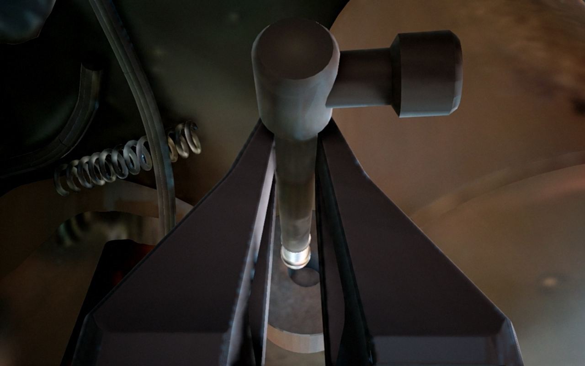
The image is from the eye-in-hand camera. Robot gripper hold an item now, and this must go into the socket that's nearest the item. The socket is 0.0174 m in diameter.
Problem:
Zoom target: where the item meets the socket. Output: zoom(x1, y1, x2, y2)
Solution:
zoom(210, 190, 330, 310)
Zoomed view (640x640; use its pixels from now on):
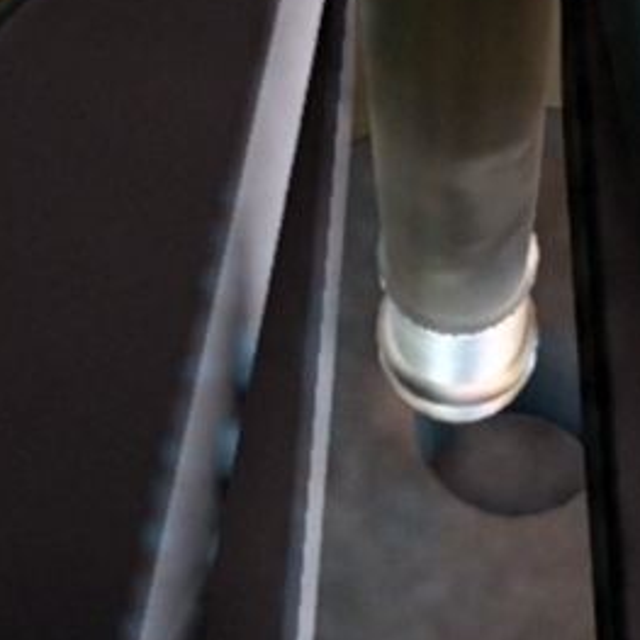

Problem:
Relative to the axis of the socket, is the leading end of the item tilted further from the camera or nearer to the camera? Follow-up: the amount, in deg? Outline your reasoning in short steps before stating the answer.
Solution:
If it were straight, the item would be seen about 19° from end-on
It's seen about 14° from end-on
Its back end leans 19 - 14 = 5° nearer to the camera, so its leading end points further from the camera
Answer: further, 5 degrees

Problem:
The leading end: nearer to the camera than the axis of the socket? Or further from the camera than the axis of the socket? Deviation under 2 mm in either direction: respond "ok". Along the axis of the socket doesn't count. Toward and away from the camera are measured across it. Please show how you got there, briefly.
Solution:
Leading end at [457, 350], socket at [514, 418]
Gap along the axis ≈ 1.2 mm
Pushed straight in, it lands at [457, 355]
Its miss has a component of 62.9 px further from the camera
Scale that way ≈ 10.96 px/mm
Offset = 62.9 / 10.96 = 5.7 mm
Answer: further

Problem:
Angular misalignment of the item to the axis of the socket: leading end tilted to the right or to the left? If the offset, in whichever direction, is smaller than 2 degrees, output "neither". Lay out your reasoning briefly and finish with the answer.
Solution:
Leading end at [457, 350]
50 mm back along its center line: [456, 181]
If it were straight, that would be at [451, 113]
The difference has a component of 6.3 px to the right
At about 14.18 px/mm, that's 6.3 / 14.18 = 0.4 mm
Its back end leans asin(0.4 / 50) = 0° that way
Answer: neither

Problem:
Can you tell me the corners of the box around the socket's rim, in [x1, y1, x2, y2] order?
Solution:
[413, 323, 615, 517]

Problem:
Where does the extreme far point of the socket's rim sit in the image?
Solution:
[513, 323]

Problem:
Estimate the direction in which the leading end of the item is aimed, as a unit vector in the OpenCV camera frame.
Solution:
[0.01, 0.37, 0.93]

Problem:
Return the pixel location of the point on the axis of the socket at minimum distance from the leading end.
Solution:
[514, 414]
